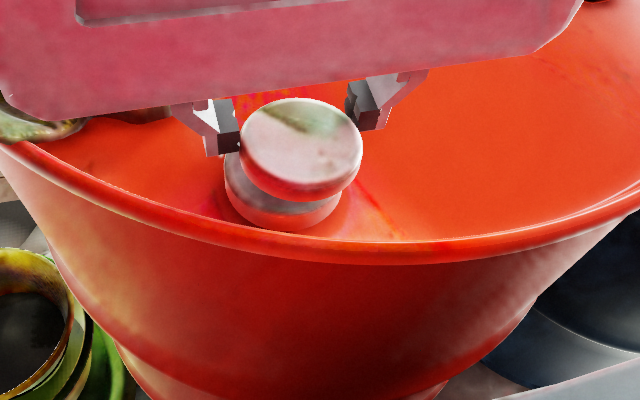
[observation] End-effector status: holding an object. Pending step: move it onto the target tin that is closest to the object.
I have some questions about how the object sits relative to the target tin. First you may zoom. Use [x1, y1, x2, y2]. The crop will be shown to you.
[180, 30, 430, 280]
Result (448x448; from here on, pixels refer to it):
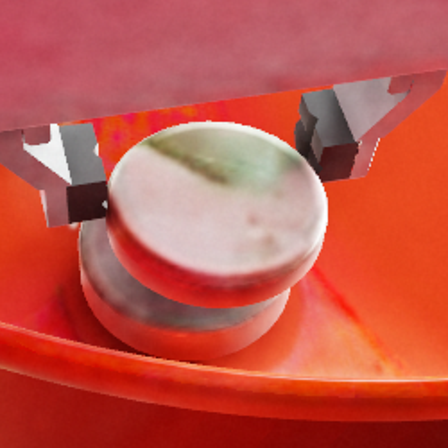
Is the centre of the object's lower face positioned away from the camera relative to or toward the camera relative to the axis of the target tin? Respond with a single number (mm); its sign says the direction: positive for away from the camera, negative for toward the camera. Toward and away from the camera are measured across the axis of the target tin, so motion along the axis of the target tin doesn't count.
-2
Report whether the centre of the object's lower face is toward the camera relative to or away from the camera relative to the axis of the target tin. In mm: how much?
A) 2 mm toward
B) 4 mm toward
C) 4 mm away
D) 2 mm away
A
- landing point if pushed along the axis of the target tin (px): [212, 247]
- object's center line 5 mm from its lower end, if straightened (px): [217, 208]
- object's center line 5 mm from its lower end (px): [216, 207]
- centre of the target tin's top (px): [189, 240]
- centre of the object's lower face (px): [215, 220]
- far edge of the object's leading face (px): [222, 141]
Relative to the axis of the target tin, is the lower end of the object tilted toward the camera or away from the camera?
toward
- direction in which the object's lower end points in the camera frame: [-0.08, 0.57, 0.82]
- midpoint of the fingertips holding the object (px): [203, 183]
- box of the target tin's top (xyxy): [78, 157, 297, 333]
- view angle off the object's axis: 39°
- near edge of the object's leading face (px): [208, 310]
